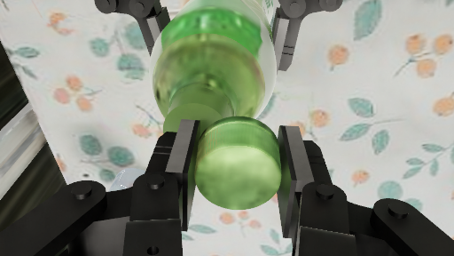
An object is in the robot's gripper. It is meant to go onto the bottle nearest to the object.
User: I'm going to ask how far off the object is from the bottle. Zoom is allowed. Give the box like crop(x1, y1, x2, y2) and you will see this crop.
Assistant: crop(110, 6, 360, 256)
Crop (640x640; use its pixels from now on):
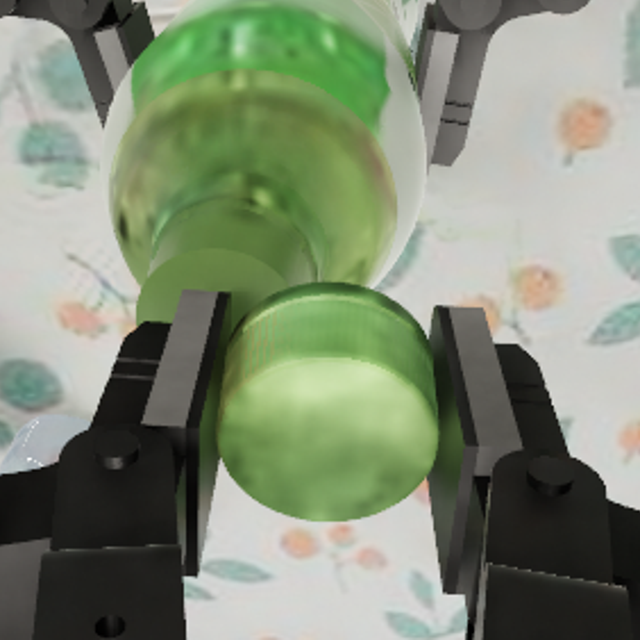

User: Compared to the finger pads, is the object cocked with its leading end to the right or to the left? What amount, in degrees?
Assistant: 0°

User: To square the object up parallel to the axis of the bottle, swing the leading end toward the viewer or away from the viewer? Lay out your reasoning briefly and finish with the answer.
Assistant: If it were straight, the object would be seen about 33° from end-on
It's seen about 37° from end-on
Its back end leans 37 - 33 = 4° away from the viewer, so its leading end points toward the viewer
Answer: away
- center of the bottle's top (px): (219, 324)
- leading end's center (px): (328, 368)
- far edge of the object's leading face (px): (309, 446)
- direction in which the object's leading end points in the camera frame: [0.03, -0.56, 0.83]
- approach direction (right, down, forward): [0.09, -0.50, 0.86]
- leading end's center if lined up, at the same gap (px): (214, 341)
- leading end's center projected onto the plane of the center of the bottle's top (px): (330, 351)
